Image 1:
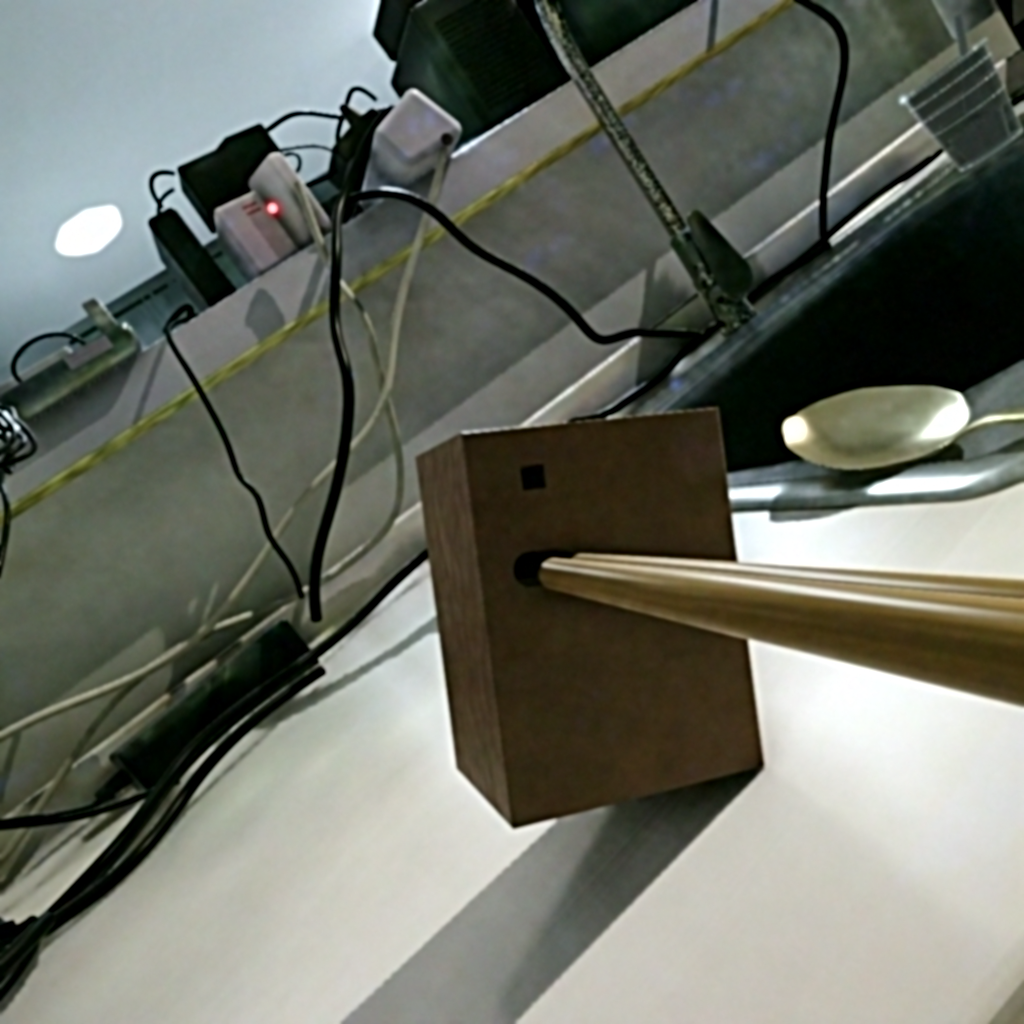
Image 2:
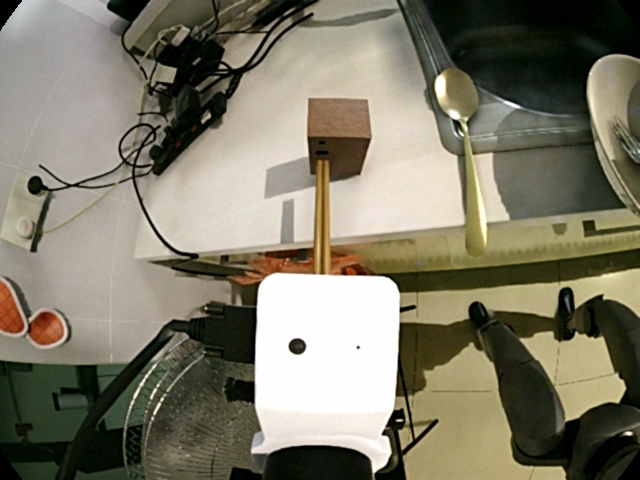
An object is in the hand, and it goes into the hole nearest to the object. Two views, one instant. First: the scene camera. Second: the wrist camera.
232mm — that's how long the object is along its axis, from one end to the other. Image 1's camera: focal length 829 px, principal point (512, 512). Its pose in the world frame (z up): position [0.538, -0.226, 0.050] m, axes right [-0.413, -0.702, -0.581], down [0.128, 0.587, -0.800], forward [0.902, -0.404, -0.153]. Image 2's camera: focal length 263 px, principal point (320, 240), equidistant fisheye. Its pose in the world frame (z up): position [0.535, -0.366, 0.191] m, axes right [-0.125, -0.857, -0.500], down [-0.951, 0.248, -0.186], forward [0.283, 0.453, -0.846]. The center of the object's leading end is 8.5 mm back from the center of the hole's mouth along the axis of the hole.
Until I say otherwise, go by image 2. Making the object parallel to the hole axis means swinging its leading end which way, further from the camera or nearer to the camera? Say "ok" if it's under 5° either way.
ok
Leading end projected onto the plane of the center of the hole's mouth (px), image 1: (548, 569)
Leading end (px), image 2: (322, 161)

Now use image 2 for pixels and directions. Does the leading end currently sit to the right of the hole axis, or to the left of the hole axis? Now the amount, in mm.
Right, 1 mm

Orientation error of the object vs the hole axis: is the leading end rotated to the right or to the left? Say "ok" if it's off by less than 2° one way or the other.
ok

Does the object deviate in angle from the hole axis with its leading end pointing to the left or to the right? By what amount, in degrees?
0°
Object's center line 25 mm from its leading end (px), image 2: (322, 187)
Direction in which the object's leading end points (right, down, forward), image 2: [0.01, -0.98, 0.19]
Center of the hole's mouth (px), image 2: (321, 152)
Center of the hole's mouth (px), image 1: (544, 567)

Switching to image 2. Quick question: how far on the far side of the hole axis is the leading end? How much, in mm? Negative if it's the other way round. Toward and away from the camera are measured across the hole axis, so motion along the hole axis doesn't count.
+1
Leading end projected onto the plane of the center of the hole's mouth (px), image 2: (322, 153)
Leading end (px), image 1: (566, 571)
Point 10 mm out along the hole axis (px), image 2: (321, 162)
